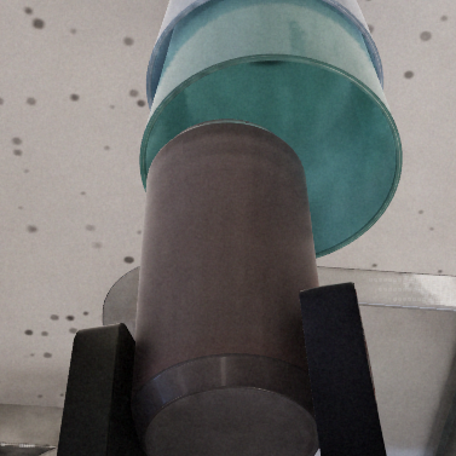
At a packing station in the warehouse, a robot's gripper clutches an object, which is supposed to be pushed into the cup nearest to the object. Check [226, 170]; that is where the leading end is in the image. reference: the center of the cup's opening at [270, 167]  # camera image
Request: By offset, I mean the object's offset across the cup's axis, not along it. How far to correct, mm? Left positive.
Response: -8 mm

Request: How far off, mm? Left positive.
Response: 8 mm

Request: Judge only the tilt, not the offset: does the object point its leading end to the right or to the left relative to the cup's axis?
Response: left

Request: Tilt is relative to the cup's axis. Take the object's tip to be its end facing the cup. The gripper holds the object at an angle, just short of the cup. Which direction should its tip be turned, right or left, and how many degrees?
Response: Right, 2 degrees

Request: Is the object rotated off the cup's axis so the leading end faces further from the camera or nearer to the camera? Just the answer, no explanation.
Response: nearer

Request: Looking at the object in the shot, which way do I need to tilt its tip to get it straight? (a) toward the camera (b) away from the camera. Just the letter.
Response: b

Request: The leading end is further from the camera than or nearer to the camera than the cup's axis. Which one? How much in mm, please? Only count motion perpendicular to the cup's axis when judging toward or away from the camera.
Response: nearer, 2 mm

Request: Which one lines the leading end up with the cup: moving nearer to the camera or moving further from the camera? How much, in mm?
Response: further, 2 mm

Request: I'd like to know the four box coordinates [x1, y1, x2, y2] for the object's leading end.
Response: [156, 115, 295, 220]

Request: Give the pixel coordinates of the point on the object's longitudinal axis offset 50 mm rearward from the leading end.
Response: [231, 415]

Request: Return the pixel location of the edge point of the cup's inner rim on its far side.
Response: [268, 259]

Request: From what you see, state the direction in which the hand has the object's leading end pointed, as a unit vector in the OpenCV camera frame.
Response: [-0.02, -0.62, 0.79]

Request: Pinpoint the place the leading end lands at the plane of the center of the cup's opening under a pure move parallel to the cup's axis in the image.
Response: [226, 158]

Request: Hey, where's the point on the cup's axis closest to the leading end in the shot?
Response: [270, 179]

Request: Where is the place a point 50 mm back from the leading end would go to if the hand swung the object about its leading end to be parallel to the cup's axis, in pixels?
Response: [218, 400]
